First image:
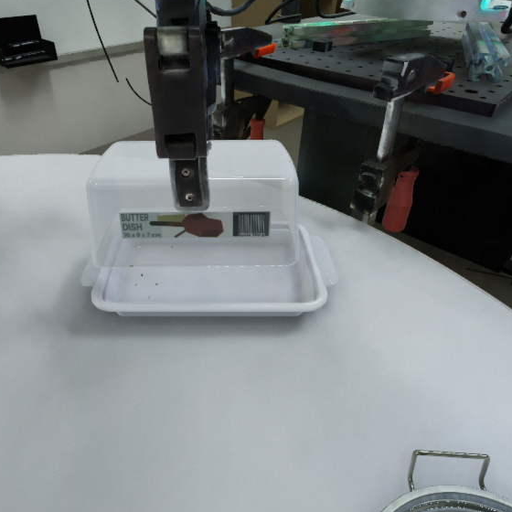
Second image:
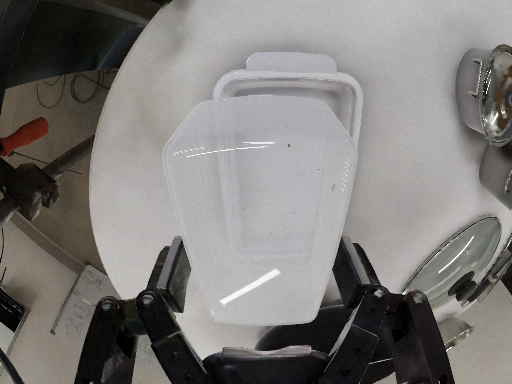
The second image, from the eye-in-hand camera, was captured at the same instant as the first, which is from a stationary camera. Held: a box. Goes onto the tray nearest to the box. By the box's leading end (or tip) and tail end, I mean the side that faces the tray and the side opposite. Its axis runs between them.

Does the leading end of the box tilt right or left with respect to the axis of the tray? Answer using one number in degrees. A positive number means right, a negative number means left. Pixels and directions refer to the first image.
0

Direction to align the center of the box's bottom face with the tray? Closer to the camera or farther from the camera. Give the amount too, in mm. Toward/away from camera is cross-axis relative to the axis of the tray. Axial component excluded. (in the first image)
20.5 mm closer

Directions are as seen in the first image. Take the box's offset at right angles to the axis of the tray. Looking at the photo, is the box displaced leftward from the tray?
Yes

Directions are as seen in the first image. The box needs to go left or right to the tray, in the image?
Right

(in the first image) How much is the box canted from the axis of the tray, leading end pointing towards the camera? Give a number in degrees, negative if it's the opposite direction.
+4

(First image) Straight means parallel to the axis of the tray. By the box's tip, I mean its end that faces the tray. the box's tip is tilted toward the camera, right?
yes
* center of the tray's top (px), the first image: [210, 257]
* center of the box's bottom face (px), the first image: [197, 233]
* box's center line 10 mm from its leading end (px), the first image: [197, 222]
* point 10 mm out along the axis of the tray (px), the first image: [210, 247]
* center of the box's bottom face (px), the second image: [262, 201]
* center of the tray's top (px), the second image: [289, 183]
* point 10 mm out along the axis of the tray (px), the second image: [291, 189]
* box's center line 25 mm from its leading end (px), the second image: [262, 223]
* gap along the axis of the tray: 7.5 mm
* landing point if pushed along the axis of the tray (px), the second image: [262, 195]
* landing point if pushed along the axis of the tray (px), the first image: [198, 241]

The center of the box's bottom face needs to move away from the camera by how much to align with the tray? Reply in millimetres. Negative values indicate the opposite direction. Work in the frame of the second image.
-5.8

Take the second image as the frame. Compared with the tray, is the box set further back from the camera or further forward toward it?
Further back
